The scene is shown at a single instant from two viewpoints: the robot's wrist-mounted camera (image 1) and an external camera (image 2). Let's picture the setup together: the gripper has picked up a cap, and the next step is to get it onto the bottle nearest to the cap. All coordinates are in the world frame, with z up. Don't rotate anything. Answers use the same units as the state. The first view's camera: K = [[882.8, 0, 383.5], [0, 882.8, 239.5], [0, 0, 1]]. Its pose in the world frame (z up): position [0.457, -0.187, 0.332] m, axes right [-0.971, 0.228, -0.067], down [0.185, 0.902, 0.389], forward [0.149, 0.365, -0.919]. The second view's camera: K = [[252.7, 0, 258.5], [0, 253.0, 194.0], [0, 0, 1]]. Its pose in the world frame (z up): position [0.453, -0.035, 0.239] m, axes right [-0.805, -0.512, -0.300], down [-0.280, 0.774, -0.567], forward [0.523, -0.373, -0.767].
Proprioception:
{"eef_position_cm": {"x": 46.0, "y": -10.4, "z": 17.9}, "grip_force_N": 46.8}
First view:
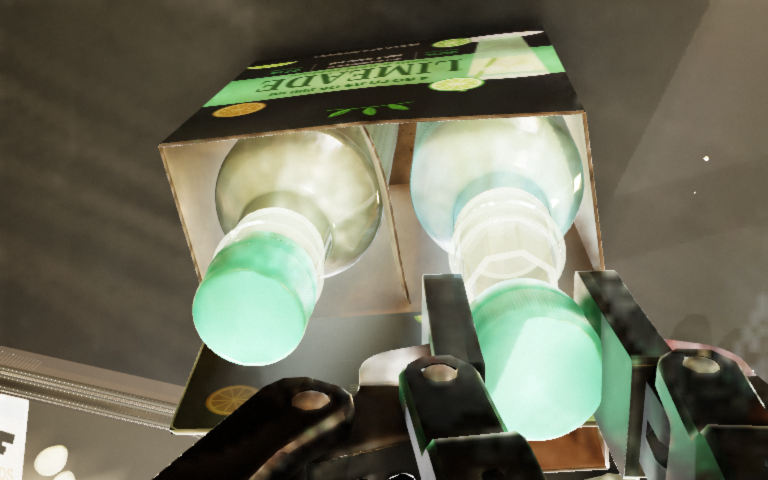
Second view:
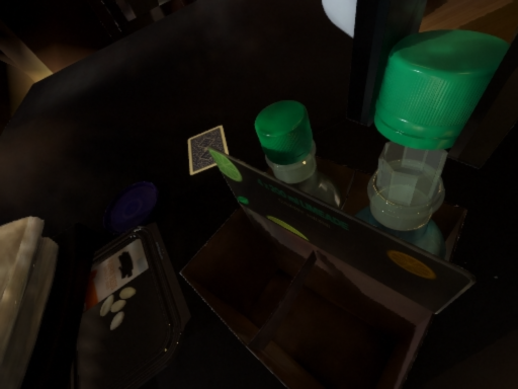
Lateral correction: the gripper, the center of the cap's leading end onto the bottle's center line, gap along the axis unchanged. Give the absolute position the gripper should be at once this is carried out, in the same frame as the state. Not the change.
{"x": 46.0, "y": -10.6, "z": 17.9}
